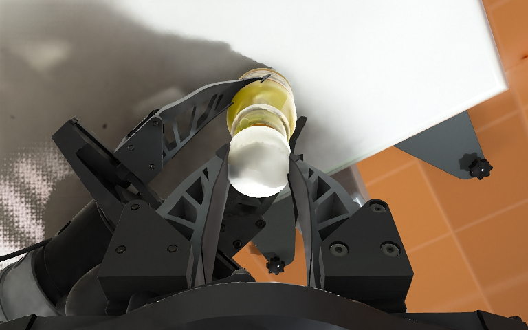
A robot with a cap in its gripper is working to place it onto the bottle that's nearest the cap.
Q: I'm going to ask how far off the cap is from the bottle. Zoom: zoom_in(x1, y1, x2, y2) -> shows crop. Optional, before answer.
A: zoom_in(200, 100, 310, 210)
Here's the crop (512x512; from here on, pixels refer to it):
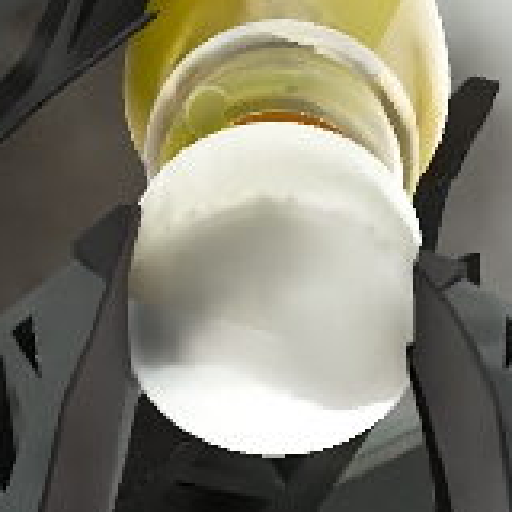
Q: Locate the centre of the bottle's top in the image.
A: [273, 201]
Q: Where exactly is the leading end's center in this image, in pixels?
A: [275, 253]
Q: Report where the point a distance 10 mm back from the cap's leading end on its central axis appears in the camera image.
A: [274, 300]
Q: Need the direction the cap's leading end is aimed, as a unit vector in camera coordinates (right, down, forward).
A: [0.00, -0.50, 0.86]
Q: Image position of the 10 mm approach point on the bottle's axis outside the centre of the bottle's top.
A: [271, 239]
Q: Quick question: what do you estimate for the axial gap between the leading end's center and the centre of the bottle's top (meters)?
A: 0.007
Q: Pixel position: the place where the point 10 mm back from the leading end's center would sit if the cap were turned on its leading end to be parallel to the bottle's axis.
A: [273, 294]
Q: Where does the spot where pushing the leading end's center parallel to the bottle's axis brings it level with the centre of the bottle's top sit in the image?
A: [276, 227]
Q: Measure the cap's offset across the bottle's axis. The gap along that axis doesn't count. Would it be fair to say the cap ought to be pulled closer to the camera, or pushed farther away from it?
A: pulled
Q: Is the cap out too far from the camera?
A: Yes
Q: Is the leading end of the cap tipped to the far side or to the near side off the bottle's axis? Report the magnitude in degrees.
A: 3.4° to the near side
